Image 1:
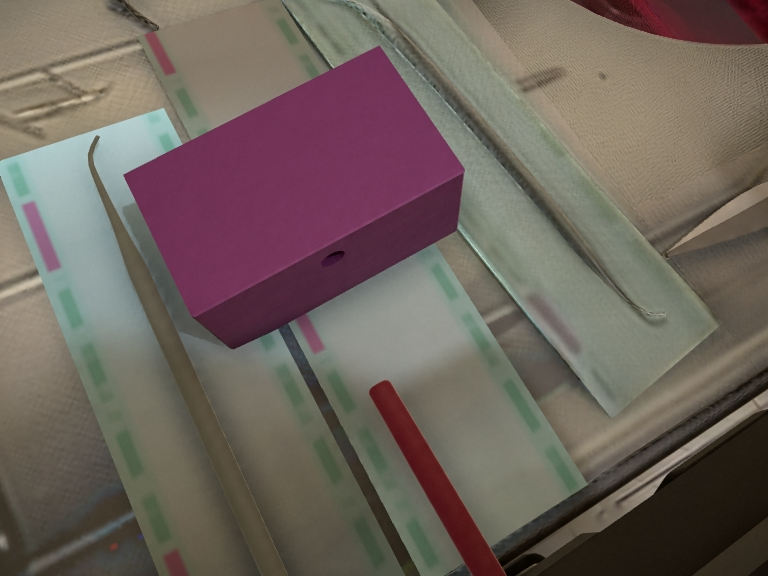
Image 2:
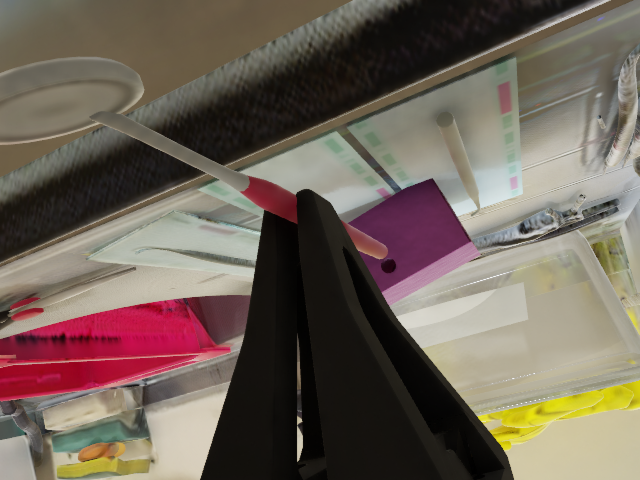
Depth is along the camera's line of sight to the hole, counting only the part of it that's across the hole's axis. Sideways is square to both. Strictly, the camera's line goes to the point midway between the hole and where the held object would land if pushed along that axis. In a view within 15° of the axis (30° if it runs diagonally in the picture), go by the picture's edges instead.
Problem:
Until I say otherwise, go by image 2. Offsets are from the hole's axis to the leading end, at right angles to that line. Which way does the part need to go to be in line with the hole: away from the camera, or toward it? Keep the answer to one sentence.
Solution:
It needs to go away from the camera.

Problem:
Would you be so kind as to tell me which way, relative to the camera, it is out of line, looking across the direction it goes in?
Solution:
Toward the camera

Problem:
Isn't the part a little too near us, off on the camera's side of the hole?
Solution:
Yes

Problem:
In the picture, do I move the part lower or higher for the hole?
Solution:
Move it lower in the picture.
